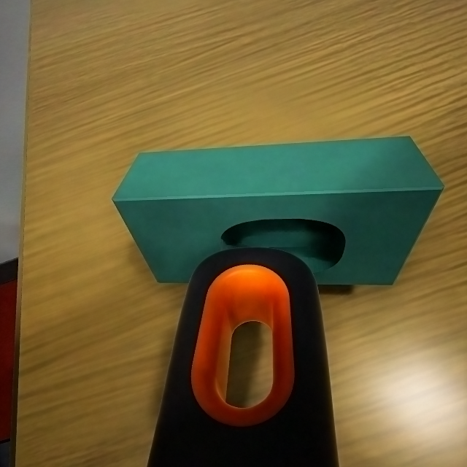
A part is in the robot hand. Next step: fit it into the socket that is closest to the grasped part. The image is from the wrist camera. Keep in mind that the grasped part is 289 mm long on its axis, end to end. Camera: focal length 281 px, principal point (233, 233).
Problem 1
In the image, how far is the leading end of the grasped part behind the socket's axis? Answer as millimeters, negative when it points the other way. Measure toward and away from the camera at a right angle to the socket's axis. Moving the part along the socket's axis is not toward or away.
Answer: +4
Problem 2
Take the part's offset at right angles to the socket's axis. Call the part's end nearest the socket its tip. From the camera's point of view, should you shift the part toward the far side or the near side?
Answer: The near side
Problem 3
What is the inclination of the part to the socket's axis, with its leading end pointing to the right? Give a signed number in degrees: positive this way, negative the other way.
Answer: +0.2
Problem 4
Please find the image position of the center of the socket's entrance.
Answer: (280, 249)
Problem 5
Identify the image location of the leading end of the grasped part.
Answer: (254, 260)
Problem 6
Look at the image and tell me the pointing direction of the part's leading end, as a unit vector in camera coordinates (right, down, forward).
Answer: [0.09, -0.72, 0.69]
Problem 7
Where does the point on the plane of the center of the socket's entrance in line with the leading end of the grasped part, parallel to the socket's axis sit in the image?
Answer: (254, 256)
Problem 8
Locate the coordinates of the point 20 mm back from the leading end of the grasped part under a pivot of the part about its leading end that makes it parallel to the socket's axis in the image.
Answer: (251, 319)
